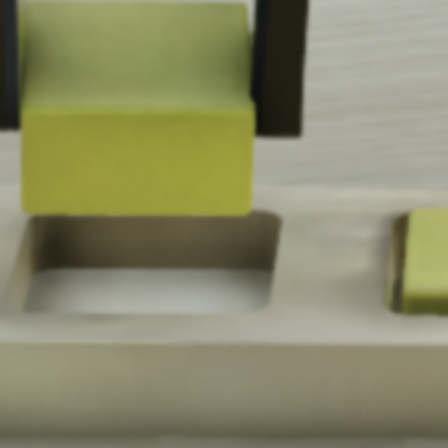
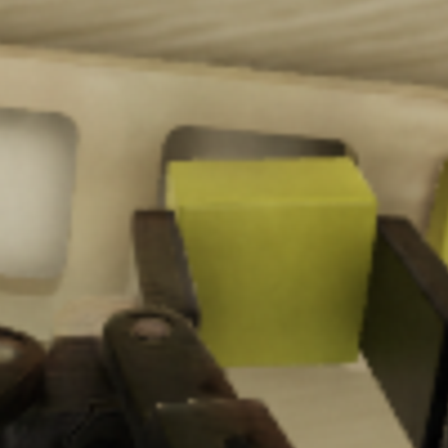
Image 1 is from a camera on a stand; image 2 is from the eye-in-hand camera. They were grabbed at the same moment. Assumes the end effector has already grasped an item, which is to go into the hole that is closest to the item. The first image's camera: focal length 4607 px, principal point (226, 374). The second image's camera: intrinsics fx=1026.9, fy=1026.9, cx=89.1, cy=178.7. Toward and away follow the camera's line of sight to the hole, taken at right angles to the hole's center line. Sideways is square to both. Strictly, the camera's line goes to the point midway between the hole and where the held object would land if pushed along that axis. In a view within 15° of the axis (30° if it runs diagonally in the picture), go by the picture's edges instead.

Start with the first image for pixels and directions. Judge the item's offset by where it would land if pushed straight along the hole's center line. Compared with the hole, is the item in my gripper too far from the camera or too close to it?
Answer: It's too far from the camera.

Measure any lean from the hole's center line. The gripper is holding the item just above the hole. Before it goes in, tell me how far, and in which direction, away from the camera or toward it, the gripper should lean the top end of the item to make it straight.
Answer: 9 degrees, away from the camera

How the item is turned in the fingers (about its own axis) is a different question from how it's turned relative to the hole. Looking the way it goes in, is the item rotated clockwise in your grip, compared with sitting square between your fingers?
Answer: No

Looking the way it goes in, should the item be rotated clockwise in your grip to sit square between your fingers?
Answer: Yes

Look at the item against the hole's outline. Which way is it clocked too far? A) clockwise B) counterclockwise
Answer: B

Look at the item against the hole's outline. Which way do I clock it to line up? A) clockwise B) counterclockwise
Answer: A

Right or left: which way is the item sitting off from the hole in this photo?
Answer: left

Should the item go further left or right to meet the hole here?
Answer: right

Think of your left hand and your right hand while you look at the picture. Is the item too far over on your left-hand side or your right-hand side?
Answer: It's too far over on the left-hand side.

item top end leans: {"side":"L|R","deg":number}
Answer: {"side":"R","deg":3}

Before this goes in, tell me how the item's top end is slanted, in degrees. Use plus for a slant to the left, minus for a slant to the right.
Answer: -3°
